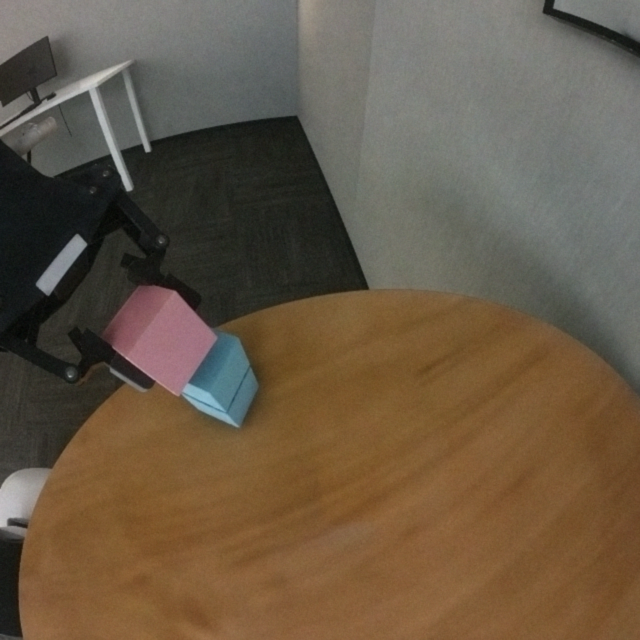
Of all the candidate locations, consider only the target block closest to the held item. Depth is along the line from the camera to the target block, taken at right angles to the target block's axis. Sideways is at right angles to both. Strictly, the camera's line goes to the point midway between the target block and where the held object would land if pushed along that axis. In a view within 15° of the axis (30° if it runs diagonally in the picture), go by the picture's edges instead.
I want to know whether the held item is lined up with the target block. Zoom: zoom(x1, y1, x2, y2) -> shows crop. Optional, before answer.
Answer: zoom(70, 280, 250, 460)
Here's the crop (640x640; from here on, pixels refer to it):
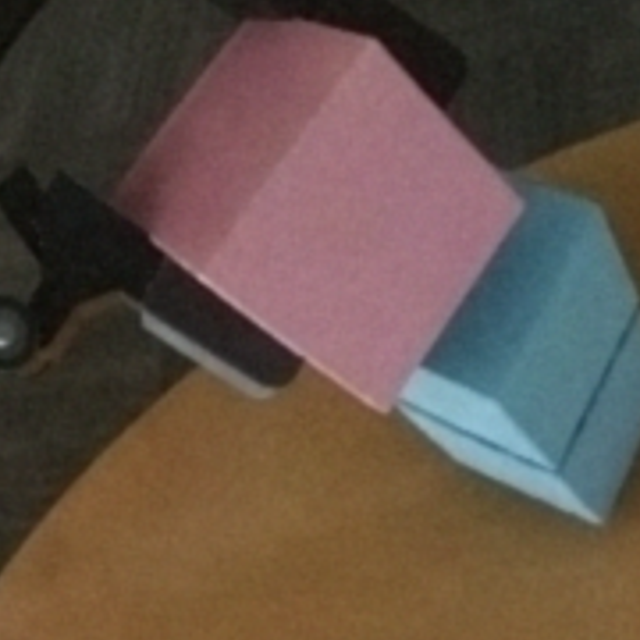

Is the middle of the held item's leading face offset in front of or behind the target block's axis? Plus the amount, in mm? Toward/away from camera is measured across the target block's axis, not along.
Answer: 0.5 mm in front

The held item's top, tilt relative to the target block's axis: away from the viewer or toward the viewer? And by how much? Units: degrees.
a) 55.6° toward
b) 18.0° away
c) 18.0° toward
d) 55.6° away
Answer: b

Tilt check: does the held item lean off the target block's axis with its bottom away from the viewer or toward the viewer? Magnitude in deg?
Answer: 18.0° toward

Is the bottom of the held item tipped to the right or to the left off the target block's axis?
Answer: right

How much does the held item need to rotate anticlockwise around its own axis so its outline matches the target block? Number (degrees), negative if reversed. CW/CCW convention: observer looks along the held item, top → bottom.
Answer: +7.3

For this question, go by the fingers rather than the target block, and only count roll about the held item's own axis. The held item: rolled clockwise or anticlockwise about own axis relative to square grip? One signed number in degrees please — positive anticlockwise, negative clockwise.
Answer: -8.0

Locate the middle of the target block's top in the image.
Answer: (451, 259)

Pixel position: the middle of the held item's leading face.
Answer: (389, 271)

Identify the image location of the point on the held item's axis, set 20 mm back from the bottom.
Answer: (285, 178)

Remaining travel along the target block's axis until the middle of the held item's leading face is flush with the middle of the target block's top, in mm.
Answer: 7.2 mm

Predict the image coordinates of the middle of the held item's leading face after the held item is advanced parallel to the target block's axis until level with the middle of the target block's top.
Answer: (409, 296)

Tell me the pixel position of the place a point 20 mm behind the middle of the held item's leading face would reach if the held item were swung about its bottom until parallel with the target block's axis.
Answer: (325, 190)
